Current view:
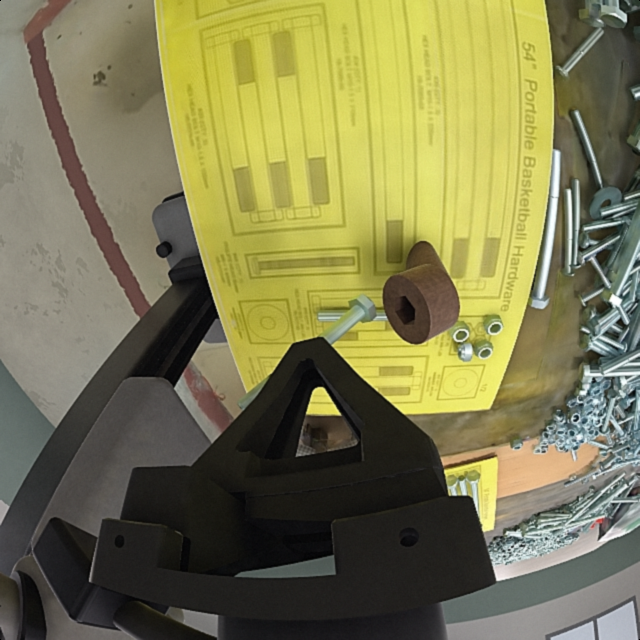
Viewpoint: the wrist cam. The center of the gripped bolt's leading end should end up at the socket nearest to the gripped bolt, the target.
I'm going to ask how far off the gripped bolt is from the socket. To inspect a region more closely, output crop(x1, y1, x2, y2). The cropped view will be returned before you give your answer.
crop(280, 200, 450, 370)
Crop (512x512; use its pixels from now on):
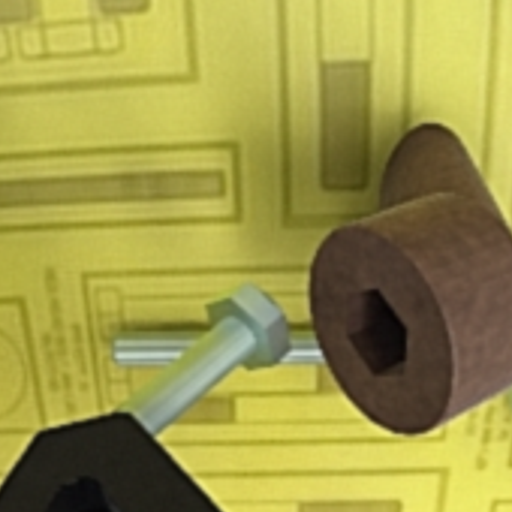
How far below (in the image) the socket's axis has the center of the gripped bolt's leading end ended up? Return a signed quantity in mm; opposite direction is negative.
-9.4
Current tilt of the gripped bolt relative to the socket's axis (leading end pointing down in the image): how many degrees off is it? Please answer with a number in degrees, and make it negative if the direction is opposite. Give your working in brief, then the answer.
Leading end at (260, 316)
20 mm back along its center line: (174, 389)
If it were straight, that would be at (153, 358)
The difference has a component of 36.8 px down in the image
At about 6.62 px/mm, that's 36.8 / 6.62 = 5.6 mm
Its back end leans asin(5.6 / 20) = 16° that way, so its leading end points up in the image
=> -16
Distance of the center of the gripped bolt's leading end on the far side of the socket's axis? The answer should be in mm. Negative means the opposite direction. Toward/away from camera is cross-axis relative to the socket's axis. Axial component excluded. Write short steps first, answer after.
Leading end at (260, 316), socket at (375, 333)
Gap along the axis ≈ 13.1 mm
Pushed straight in, it lands at (324, 291)
Its miss has a component of 31.7 px away from the camera
Scale that way ≈ 3.44 px/mm
Offset = 31.7 / 3.44 = 9.2 mm
=> 9.2
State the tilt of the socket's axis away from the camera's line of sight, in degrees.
55 degrees
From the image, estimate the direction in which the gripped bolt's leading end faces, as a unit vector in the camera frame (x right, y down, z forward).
[0.71, -0.57, 0.40]
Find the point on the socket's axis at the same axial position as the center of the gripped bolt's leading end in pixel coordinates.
(311, 361)
